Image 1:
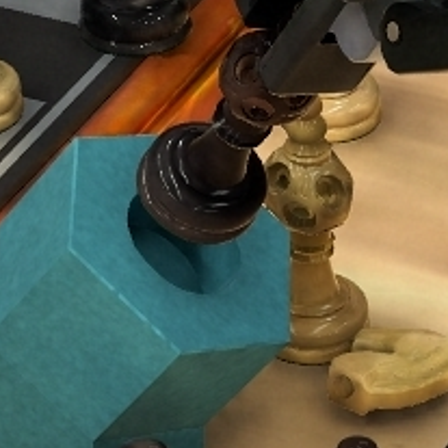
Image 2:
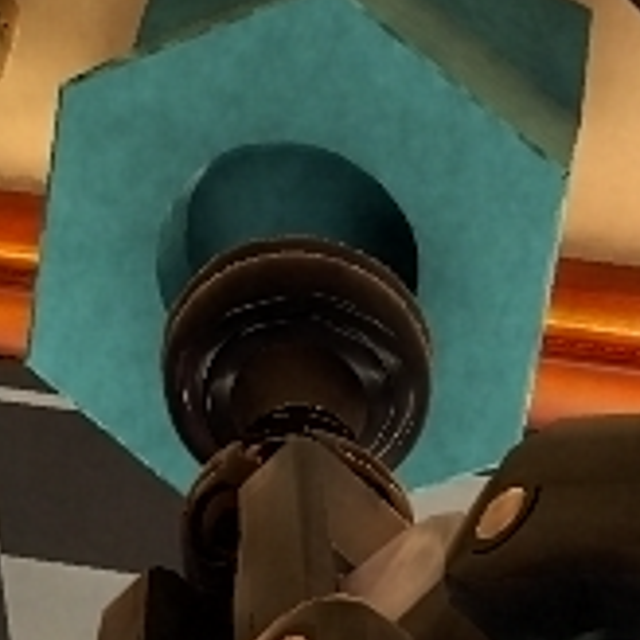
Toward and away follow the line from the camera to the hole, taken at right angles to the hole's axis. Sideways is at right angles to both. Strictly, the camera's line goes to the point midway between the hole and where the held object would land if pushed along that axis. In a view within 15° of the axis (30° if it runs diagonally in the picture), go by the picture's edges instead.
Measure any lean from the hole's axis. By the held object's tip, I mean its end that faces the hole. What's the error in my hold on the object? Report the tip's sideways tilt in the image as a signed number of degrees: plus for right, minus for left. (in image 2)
-9.4°

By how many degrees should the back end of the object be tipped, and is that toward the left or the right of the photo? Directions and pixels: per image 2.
9.4°, toward the left.

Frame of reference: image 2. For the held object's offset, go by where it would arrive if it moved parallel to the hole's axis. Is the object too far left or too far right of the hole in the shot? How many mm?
Right, 4 mm

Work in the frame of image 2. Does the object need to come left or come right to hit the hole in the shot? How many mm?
Left, 4 mm

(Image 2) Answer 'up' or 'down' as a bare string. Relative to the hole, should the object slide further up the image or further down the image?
up

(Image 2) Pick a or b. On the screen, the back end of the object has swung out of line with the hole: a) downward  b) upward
a

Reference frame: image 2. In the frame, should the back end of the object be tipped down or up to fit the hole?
up
